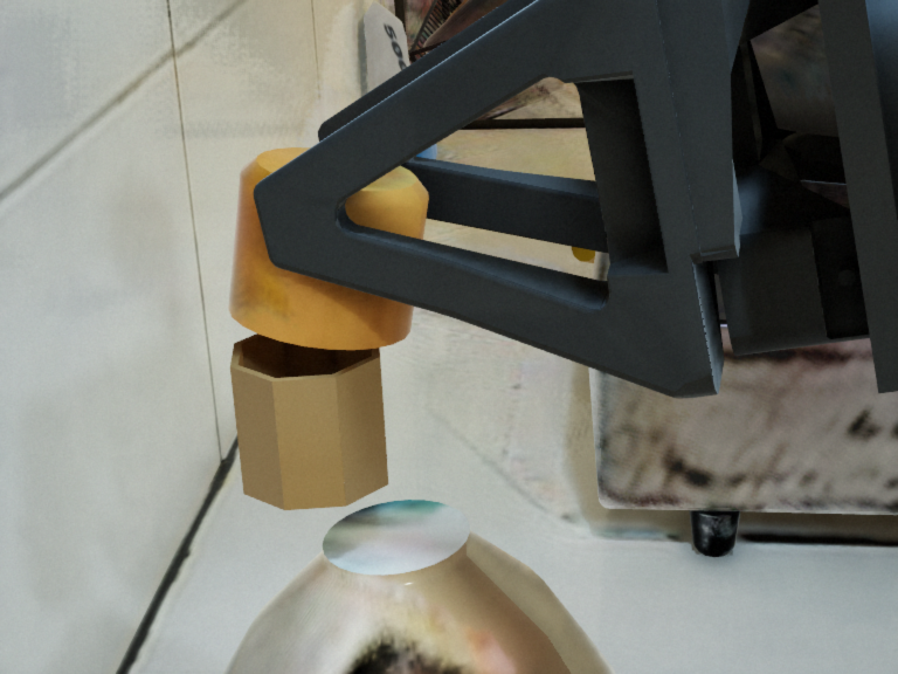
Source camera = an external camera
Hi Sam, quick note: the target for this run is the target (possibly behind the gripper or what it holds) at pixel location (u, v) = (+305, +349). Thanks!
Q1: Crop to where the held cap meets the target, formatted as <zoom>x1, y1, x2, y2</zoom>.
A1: <zoom>160, 180, 530, 550</zoom>
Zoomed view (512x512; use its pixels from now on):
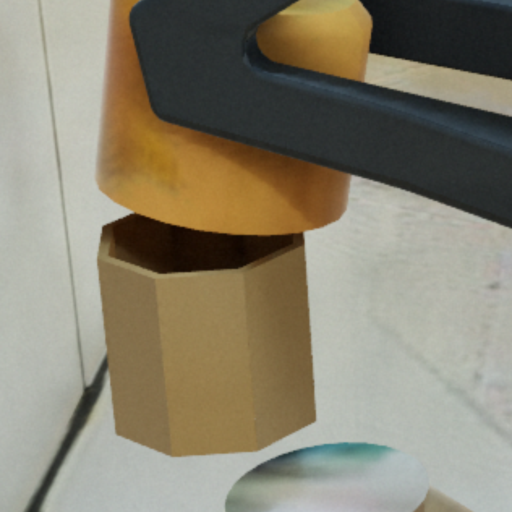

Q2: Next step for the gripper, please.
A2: Swing the held cap's back end 12° left, pivoting on its leading end. Move the held cap 3 mm left and 7 mm to the near side. Then slide it straight on.

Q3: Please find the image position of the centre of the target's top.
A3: (201, 234)

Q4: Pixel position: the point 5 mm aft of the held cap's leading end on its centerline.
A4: (226, 153)

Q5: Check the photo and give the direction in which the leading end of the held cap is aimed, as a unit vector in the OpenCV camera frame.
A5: [-0.15, 0.93, 0.33]

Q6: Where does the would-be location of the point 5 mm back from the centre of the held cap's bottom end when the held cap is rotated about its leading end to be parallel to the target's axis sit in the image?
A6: (218, 154)

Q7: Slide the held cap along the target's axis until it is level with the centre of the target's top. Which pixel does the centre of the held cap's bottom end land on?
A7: (223, 213)
